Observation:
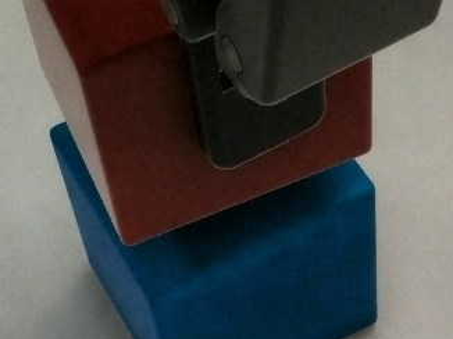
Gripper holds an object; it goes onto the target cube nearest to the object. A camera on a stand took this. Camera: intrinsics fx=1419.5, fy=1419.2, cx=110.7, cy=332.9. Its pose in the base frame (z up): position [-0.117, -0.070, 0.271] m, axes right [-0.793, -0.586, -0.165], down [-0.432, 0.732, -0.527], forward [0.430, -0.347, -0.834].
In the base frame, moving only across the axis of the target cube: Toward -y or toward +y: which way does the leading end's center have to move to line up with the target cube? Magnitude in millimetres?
1 mm +y
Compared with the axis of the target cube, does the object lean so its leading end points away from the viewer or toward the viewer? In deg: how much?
1 degree away
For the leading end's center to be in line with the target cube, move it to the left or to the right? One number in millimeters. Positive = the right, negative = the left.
-1
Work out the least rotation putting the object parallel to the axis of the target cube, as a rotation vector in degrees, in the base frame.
[0, 1, 0]
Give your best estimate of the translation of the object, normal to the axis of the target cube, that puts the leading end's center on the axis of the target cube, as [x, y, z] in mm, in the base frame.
[0.3, 0.5, 0.0]
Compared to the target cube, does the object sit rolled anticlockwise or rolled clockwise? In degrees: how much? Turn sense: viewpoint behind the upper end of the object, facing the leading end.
5 degrees clockwise
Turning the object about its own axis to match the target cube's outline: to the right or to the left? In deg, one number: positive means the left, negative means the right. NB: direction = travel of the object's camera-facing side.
-5
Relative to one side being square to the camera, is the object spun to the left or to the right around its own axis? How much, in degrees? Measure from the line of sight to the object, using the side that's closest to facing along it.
15 degrees right
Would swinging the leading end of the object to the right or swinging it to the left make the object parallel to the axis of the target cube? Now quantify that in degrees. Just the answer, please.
1 degree right
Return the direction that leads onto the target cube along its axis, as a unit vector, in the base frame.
[0.00, 0.00, -1.00]
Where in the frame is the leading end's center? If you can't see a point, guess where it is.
[200, 109]
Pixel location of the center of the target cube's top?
[205, 155]
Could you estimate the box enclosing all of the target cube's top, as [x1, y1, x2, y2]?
[45, 27, 379, 298]
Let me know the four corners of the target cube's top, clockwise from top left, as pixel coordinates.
[45, 126], [256, 27], [379, 185], [148, 298]
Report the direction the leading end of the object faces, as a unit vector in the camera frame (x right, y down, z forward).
[0.15, 0.51, 0.84]
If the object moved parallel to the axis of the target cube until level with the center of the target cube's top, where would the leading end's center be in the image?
[208, 153]
